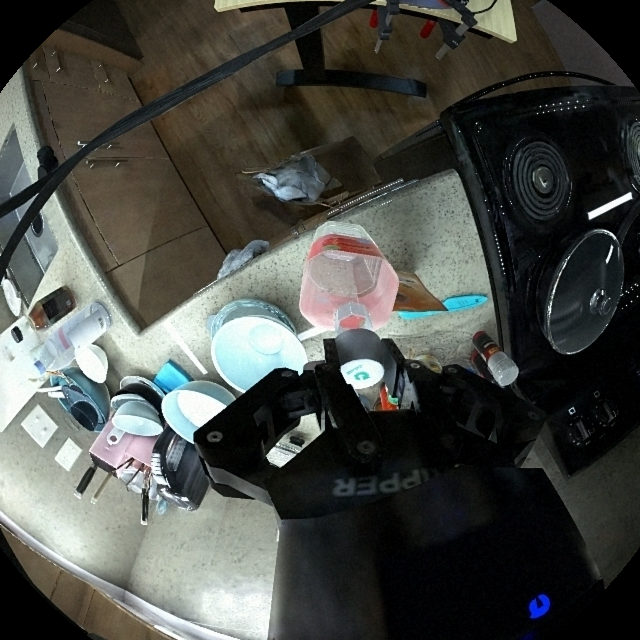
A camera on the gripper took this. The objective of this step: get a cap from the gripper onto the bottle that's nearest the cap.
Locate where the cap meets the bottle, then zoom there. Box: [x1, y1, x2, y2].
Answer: [280, 290, 380, 390]
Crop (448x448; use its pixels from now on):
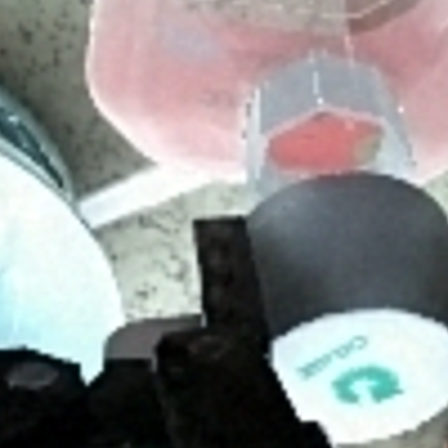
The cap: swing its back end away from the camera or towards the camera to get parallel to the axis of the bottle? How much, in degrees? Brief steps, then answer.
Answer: Leading end at (341, 253)
20 mm back along its center line: (357, 361)
If it were straight, that would be at (352, 337)
The difference has a component of 26.4 px away from the camera
At about 5.9 px/mm, that's 26.4 / 5.9 = 4.5 mm
Its back end leans asin(4.5 / 20) = 13° that way, so its leading end points towards the camera
So: towards, 13 degrees
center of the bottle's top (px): (330, 179)
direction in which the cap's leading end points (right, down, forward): [-0.01, -0.65, 0.76]
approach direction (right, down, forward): [0.04, -0.47, 0.88]
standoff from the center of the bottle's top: 20.8 mm
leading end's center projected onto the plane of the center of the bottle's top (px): (331, 181)
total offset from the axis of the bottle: 0.3 mm
